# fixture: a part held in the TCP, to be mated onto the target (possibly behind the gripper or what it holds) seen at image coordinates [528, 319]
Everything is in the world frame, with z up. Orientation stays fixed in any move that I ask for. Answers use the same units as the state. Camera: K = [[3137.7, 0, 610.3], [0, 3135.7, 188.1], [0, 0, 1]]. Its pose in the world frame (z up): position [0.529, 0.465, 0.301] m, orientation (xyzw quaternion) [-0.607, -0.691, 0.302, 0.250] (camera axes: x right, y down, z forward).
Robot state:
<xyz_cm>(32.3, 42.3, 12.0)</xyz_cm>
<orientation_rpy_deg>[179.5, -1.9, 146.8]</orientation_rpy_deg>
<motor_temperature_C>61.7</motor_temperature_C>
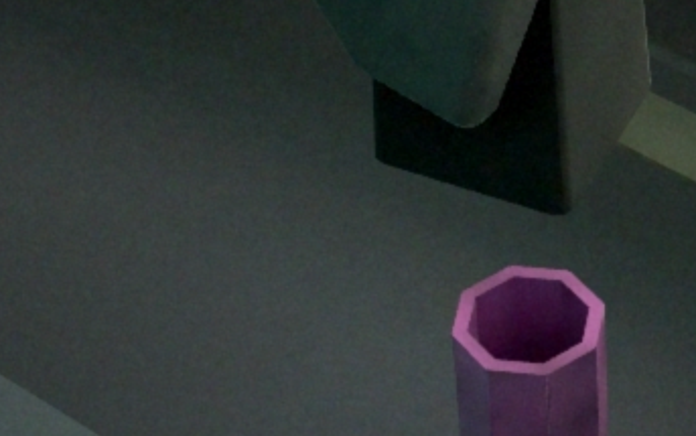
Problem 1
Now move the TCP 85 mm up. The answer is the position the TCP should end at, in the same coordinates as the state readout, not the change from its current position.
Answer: (32.3, 42.3, 20.5)

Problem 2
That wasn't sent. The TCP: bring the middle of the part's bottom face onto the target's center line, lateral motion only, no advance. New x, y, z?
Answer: (32.1, 42.3, 12.0)

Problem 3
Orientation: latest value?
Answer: [179.5, -1.9, 146.8]
